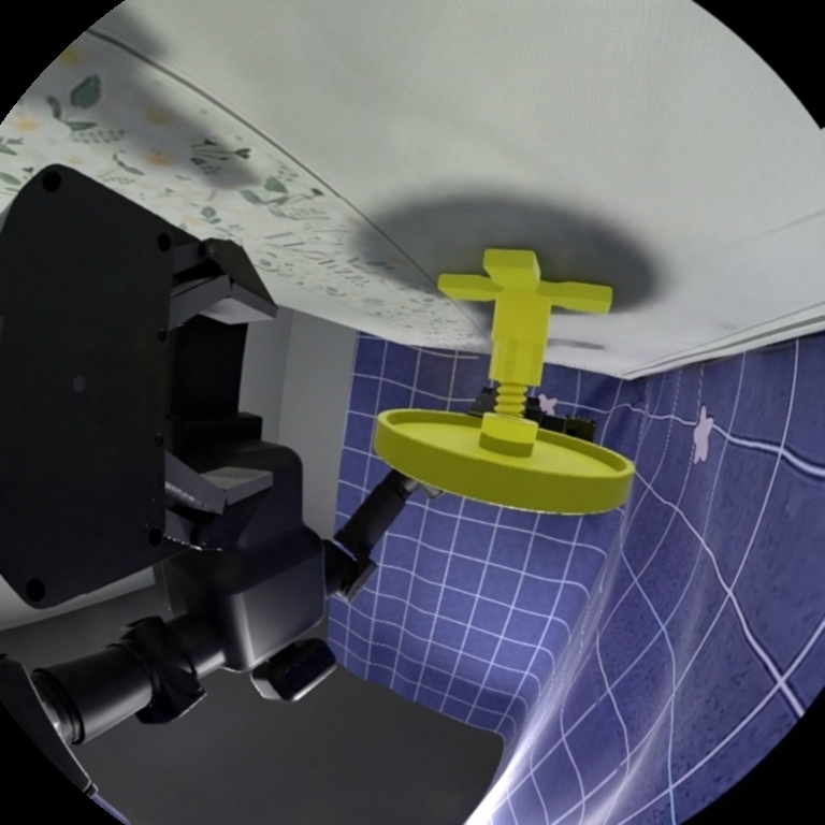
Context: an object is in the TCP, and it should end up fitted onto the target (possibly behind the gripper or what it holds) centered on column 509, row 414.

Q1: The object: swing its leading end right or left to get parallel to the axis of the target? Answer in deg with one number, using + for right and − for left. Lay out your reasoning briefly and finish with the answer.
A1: Leading end at [511, 418]
30 mm back along its center line: [503, 457]
If it were straight, that would be at [504, 457]
The difference has a component of 1.0 px left
At about 1.32 px/mm, that's 1.0 / 1.32 = 0.8 mm
Its back end leans asin(0.8 / 30) = 2° that way, so its leading end points right
So: -2
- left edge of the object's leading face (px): [484, 413]
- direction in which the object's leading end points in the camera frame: [0.16, -0.98, -0.13]
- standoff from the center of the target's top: 2.8 mm
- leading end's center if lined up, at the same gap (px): [509, 418]
